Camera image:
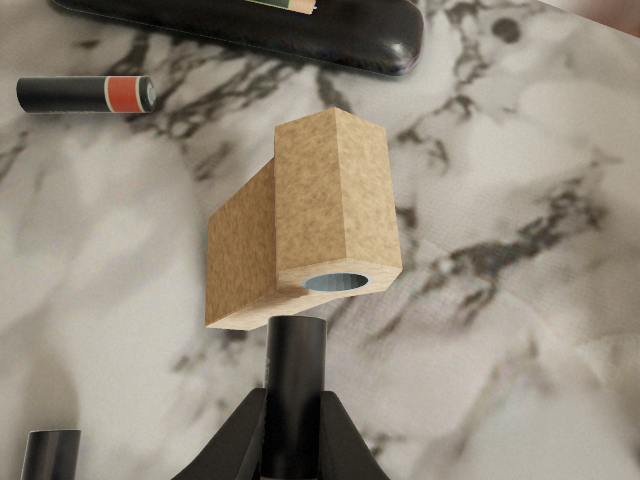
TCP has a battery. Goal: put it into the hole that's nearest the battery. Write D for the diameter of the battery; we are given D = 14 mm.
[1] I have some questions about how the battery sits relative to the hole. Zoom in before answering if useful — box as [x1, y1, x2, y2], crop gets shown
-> [140, 180, 440, 480]
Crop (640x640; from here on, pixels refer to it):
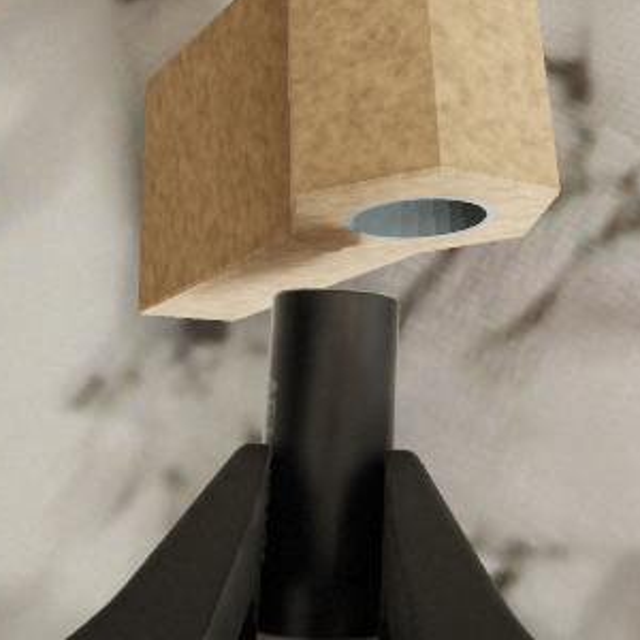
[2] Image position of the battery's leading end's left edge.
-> (273, 293)
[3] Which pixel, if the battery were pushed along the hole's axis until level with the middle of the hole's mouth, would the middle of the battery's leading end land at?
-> (334, 228)
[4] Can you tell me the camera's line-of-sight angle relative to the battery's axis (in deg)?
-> 83 deg
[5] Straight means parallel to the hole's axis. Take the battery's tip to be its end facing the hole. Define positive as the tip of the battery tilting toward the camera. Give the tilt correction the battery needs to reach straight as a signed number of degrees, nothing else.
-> -5
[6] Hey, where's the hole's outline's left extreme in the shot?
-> (350, 223)
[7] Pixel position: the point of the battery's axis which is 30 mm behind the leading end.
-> (321, 590)
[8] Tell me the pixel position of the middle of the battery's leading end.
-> (336, 295)
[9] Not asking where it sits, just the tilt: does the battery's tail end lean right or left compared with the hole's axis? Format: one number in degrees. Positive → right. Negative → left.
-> -5
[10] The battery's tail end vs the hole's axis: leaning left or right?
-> left
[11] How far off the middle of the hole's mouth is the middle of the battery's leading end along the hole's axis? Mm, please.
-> 7.8 mm
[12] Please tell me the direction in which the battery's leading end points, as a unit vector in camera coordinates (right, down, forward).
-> [0.04, -0.96, 0.28]
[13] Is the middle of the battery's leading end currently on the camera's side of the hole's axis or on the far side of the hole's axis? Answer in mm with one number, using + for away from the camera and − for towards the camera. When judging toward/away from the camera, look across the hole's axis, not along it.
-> 1.6
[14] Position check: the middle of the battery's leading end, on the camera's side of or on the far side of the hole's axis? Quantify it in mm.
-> far side, 1.6 mm
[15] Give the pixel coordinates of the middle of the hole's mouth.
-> (419, 219)
